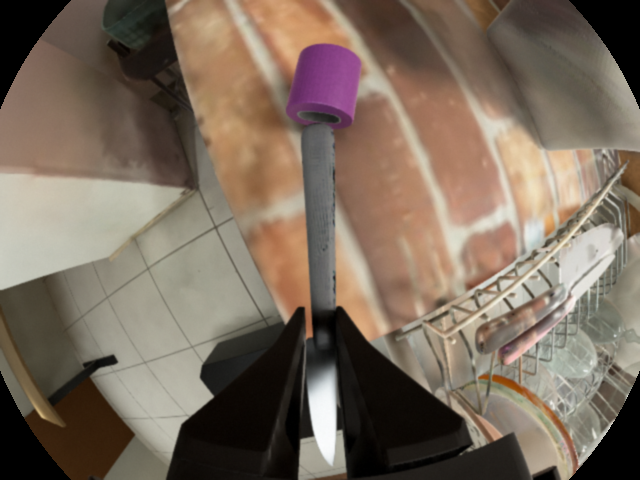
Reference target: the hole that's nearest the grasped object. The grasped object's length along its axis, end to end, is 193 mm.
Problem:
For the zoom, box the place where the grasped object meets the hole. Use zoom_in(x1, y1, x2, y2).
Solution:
zoom_in(240, 90, 420, 270)
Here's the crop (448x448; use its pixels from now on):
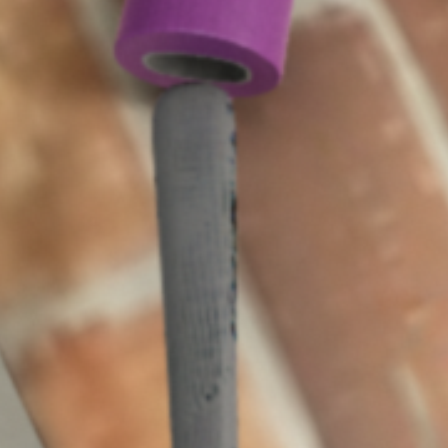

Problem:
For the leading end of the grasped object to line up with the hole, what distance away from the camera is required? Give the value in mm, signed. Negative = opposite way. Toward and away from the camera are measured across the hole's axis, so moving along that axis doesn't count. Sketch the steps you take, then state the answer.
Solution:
Leading end at (192, 86), hole at (196, 68)
Gap along the axis ≈ 4.1 mm
Pushed straight in, it lands at (196, 67)
Its miss has a component of 0.7 px nearer to the camera
Scale that way ≈ 1.91 px/mm
Offset = 0.7 / 1.91 = 0.4 mm
Answer: 0.4

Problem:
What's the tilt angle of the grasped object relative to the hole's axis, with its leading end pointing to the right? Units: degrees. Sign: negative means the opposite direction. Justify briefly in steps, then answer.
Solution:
Leading end at (192, 86)
50 mm back along its center line: (201, 356)
If it were straight, that would be at (145, 351)
The difference has a component of 53.7 px to the right
At about 5.7 px/mm, that's 53.7 / 5.7 = 9.4 mm
Its tail end leans asin(9.4 / 50) = 11° that way, so its leading end points to the left
Answer: -11

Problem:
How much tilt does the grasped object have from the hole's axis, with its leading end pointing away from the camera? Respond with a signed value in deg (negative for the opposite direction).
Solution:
8

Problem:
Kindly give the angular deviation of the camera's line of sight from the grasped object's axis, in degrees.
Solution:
62

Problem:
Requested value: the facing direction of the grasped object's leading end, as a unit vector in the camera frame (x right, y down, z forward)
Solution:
[-0.03, -1.00, 0.00]
